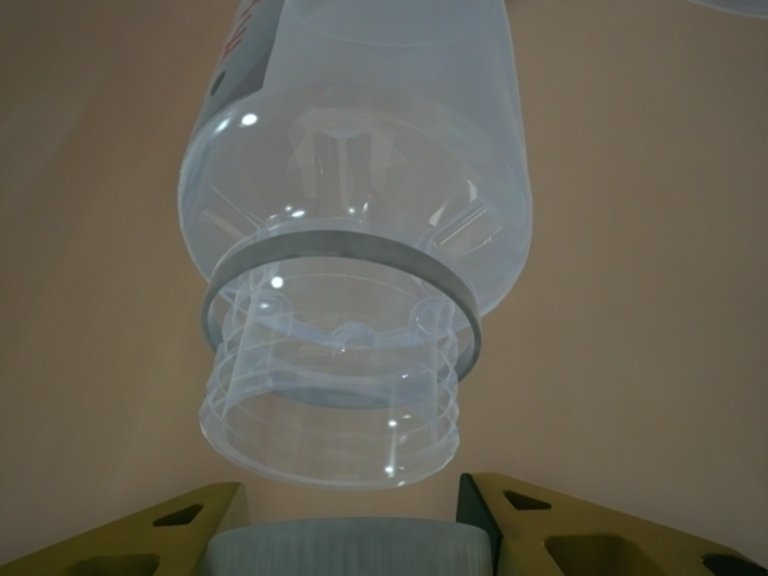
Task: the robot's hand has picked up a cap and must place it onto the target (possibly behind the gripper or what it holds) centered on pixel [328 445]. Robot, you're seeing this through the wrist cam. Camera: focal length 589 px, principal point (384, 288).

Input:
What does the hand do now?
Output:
Swing the cap's back end 6 degrees to the left and 7 degrees nearer to the camera, pivoting on its leading end. Shift the cap 3.8 mm to the left and 16.5 mm nearer to the camera. Then guide it straight on.
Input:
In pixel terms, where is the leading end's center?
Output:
(350, 542)
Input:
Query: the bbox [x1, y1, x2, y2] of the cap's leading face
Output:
[209, 516, 489, 559]
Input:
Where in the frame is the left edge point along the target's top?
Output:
(196, 432)
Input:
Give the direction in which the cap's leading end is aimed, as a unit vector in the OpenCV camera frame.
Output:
[-0.03, -0.86, 0.52]
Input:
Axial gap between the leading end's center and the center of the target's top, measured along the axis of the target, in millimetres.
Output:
5.4 mm
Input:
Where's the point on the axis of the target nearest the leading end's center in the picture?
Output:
(322, 494)
